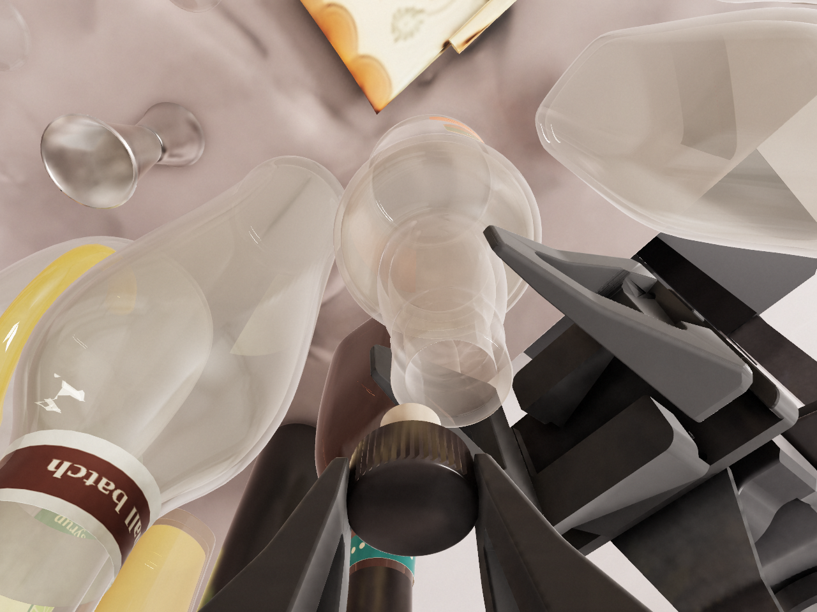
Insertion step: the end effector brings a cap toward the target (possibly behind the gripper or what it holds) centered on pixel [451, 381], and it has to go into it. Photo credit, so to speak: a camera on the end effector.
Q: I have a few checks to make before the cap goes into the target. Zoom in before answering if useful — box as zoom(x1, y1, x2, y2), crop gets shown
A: zoom(270, 290, 570, 590)
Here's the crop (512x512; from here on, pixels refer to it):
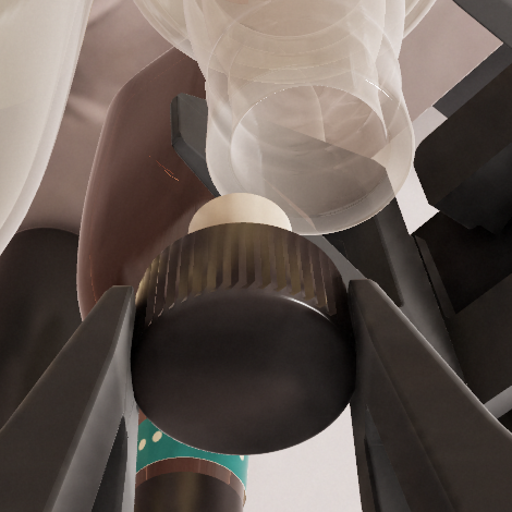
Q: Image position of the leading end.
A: (239, 230)
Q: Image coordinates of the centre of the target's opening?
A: (310, 156)
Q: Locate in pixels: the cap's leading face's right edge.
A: (291, 228)
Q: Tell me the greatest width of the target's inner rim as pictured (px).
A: 161 px
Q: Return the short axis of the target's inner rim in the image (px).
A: 130 px
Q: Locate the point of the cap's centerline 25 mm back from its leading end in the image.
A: (243, 364)
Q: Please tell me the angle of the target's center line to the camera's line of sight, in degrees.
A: 36°
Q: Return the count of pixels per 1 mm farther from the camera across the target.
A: 5.7
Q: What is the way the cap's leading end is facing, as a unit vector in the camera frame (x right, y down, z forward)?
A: [-0.01, -0.43, 0.90]
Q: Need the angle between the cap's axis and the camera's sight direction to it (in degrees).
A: 39°
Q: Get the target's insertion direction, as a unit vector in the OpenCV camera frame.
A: [0.01, -0.46, 0.89]
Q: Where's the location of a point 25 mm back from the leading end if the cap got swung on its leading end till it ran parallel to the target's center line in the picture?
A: (238, 369)
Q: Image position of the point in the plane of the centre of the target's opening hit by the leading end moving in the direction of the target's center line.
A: (239, 226)
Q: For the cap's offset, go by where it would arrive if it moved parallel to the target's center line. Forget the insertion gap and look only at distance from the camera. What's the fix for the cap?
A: Move it toward the camera.
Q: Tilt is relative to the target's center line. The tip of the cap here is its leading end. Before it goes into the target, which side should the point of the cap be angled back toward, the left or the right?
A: It should be angled back toward the right.
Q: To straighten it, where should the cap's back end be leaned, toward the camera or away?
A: It should be leaned away from the camera.
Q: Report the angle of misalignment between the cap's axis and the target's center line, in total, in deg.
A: 2°
